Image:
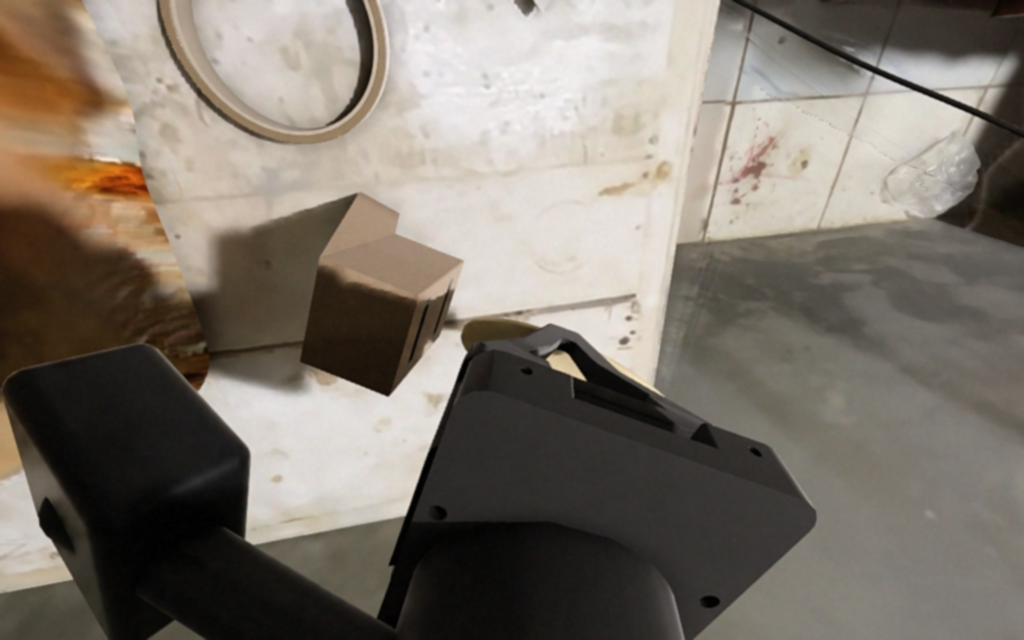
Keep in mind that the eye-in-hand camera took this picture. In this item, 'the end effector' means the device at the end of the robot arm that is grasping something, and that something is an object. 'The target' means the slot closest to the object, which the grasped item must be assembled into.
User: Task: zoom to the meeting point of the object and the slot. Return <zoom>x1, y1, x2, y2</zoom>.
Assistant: <zoom>360, 220, 550, 410</zoom>
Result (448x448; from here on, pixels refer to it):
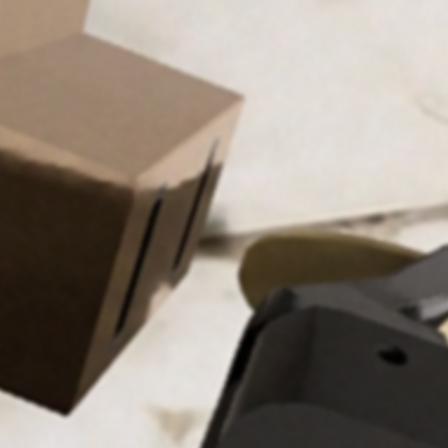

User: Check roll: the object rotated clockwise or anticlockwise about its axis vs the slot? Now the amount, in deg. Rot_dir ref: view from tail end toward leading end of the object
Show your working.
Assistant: Across its leading end, its midline runs from (234, 283) to (251, 235)
Matched to the slot, that would run from (234, 283) to (252, 235)
So it's rolled about 1° anticlockwise
Answer: Anticlockwise, 1°

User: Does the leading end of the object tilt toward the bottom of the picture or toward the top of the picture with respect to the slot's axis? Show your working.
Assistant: Leading end at (243, 259)
10 mm back along its center line: (292, 281)
If it were straight, that would be at (293, 279)
The difference has a component of 2.5 px toward the bottom of the picture
At about 5.45 px/mm, that's 2.5 / 5.45 = 0.5 mm
Its tail end leans asin(0.5 / 10) = 3° that way, so its leading end points toward the top of the picture
Answer: Up

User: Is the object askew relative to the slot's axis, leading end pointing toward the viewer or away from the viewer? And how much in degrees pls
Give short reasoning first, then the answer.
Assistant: If it were straight, the object would be seen about 84° from end-on
It's seen about 81° from end-on
Its tail end leans 84 - 81 = 3° toward the viewer, so its leading end points away from the viewer
Answer: Away, 3°

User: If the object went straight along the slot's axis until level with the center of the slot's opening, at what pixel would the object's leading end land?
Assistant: (150, 222)
